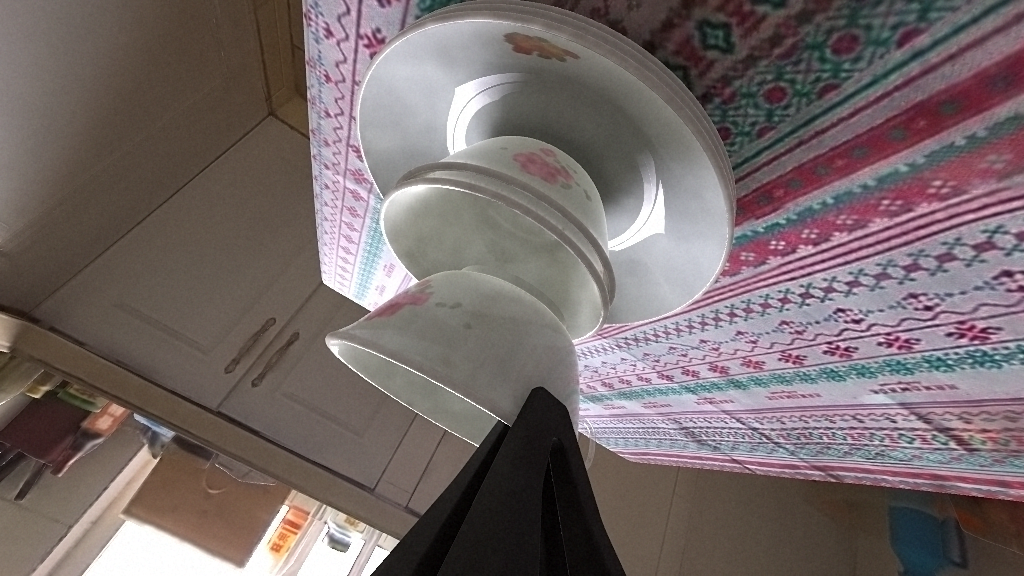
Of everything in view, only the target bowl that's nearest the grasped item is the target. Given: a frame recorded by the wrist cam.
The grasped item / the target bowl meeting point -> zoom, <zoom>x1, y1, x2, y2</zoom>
<zoom>250, 100, 720, 570</zoom>
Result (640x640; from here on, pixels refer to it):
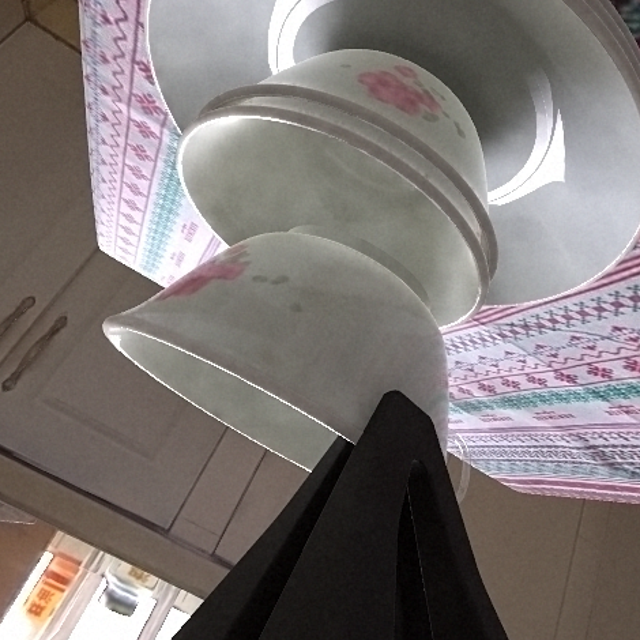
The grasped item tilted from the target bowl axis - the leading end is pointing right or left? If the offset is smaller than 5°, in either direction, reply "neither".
neither
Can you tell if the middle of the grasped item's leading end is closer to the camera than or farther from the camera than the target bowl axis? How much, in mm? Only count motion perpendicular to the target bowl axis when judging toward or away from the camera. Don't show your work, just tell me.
farther, 5 mm
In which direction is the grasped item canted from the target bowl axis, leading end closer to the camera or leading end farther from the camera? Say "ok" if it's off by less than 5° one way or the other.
ok
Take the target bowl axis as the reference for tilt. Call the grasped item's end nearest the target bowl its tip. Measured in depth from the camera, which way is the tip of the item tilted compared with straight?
Toward the camera
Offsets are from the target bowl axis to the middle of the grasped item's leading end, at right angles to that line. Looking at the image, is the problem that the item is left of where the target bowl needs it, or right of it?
It's right of it.
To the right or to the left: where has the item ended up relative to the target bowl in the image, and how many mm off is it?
To the right, 15 mm
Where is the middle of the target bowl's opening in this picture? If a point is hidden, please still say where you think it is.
(322, 242)
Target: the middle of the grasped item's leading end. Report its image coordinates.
(354, 278)
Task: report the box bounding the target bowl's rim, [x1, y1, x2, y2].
[182, 119, 475, 326]
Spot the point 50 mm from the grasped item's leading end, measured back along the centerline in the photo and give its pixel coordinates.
(277, 417)
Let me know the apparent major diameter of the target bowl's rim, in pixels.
323 px
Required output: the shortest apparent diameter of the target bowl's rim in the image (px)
154 px
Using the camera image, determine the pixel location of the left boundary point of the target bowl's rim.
(181, 169)
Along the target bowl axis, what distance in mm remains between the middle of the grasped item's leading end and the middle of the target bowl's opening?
4 mm
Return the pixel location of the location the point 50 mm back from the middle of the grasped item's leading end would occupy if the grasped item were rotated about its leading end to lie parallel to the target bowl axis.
(284, 420)
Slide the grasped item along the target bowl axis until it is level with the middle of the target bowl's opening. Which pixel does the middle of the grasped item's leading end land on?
(359, 268)
